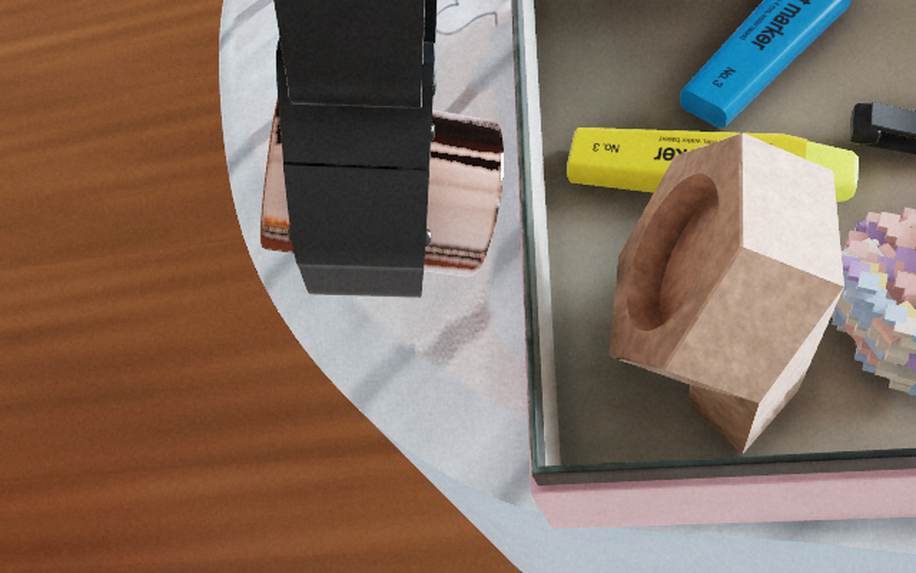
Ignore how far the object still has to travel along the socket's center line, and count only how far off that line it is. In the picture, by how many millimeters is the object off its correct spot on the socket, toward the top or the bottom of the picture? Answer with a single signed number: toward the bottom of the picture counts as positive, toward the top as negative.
+4.8 mm

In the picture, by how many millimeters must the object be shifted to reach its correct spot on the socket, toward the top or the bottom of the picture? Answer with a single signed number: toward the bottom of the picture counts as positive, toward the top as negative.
-4.8 mm

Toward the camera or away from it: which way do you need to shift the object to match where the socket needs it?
Toward

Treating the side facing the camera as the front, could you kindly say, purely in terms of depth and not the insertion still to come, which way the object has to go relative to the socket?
Toward the front

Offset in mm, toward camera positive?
-6.6 mm

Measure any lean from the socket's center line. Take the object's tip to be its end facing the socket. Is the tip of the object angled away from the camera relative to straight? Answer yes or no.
yes

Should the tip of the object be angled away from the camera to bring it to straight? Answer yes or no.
no

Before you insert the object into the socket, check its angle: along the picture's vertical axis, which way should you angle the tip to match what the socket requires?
Down

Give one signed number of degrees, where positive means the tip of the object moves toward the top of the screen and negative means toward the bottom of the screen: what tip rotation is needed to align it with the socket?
-11
